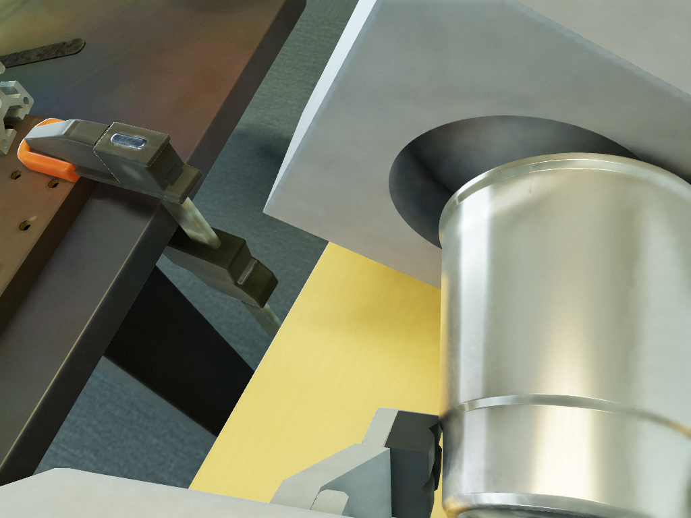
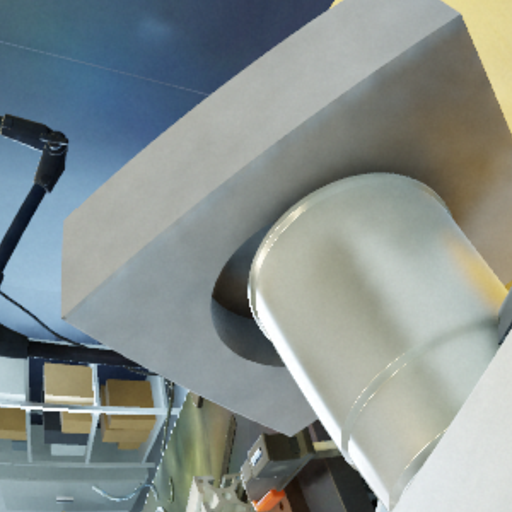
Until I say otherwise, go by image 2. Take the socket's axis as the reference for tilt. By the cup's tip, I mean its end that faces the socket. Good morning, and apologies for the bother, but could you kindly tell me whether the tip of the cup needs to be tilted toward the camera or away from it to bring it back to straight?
Toward
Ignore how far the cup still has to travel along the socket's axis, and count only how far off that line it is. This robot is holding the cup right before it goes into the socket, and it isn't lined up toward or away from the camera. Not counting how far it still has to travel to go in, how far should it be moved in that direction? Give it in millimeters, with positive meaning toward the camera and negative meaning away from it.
-6.3 mm
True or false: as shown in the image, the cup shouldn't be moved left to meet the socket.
False
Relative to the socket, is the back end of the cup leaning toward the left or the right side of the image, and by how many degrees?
Toward the right side, 3 degrees
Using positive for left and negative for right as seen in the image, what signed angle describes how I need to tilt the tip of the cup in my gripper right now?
-3°
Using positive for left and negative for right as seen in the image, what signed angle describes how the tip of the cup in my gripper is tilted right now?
3°
